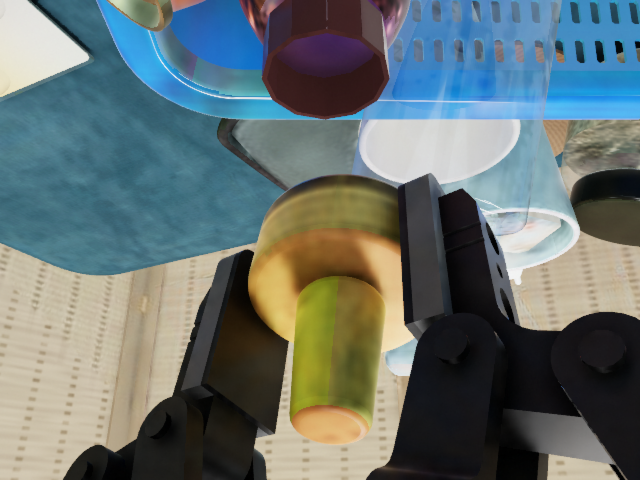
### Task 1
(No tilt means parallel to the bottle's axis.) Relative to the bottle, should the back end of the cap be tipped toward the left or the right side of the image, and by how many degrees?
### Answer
Toward the right side, 5 degrees

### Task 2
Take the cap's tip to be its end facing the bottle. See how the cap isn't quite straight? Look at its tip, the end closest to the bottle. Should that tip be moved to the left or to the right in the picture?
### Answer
Left

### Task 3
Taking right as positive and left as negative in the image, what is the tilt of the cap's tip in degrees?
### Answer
5°

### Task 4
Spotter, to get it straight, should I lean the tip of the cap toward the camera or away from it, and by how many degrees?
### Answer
Toward the camera, 21°

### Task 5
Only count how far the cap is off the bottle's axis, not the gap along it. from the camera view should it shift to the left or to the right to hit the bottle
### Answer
to the left
